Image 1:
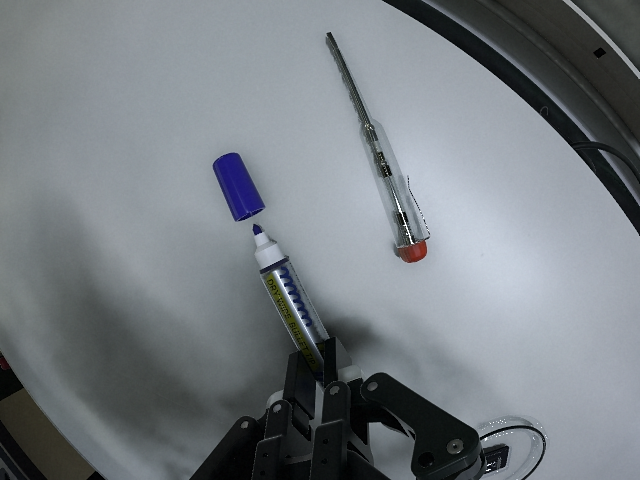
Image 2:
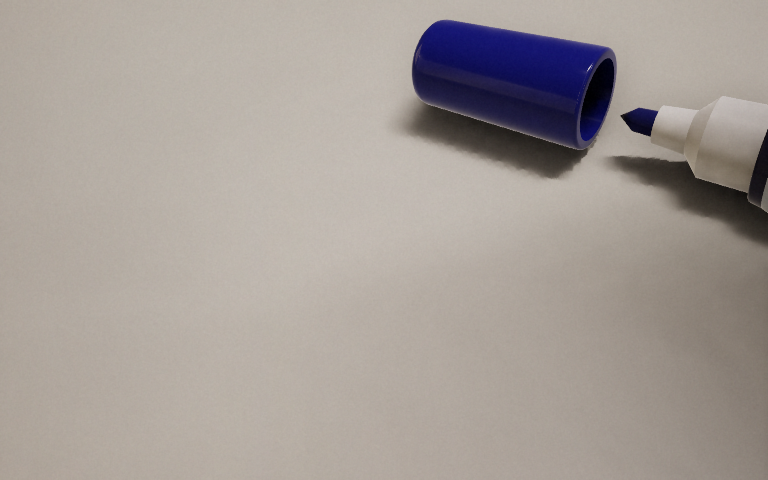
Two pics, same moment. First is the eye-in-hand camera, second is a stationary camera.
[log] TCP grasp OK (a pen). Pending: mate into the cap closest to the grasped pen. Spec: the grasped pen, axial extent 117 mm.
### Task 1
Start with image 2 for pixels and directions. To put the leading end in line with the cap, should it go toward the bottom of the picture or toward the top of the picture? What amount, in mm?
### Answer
1.7 mm up

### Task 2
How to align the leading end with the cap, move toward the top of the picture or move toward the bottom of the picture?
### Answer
up

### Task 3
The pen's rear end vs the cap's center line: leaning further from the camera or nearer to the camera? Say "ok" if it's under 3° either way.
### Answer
ok

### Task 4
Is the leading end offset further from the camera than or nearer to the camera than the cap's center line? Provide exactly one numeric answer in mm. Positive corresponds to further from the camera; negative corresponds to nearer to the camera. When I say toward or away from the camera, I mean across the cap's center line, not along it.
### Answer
0.1
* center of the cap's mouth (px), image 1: (250, 214)
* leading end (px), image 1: (253, 223)
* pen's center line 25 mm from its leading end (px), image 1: (272, 263)
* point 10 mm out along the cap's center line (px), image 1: (258, 230)
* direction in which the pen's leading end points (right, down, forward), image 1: [-0.43, -0.90, -0.03]
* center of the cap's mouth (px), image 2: (597, 100)
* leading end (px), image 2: (619, 115)
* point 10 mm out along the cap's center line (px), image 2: (650, 112)
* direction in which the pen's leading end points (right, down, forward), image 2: [-0.82, -0.31, 0.48]
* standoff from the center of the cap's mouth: 4.8 mm
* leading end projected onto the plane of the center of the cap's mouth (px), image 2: (594, 109)
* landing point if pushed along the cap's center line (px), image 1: (250, 215)

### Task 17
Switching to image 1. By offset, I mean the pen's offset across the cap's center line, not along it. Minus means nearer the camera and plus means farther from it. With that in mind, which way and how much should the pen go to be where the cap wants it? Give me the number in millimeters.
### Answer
-1.6 mm
